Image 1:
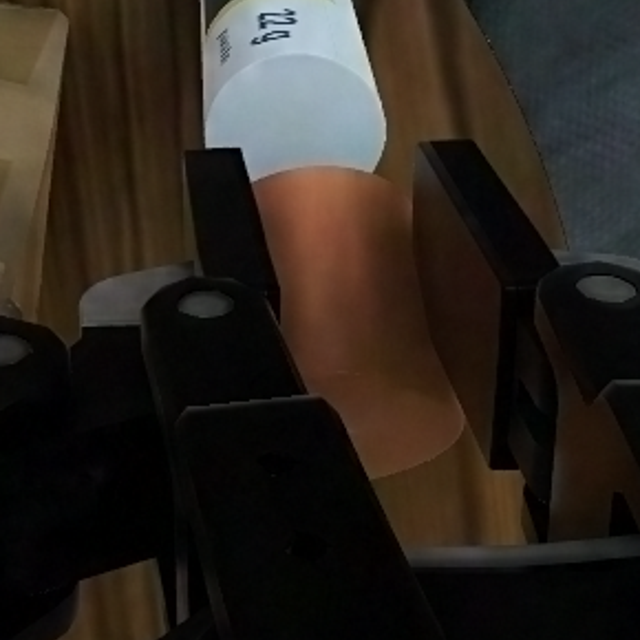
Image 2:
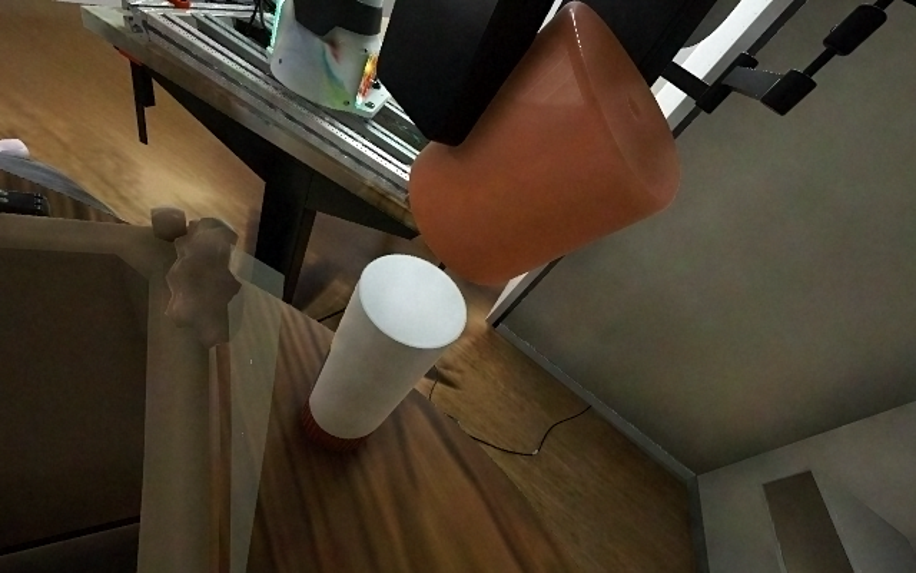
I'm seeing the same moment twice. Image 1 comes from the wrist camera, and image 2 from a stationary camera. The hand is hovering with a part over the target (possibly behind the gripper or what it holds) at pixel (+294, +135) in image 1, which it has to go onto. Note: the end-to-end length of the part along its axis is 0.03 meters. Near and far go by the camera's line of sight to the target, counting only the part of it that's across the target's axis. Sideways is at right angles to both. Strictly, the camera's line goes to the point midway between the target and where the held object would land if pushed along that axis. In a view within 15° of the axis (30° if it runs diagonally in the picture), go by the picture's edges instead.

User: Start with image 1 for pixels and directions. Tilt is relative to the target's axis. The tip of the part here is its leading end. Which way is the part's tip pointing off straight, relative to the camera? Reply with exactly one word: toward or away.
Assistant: toward

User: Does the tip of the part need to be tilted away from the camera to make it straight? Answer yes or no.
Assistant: yes
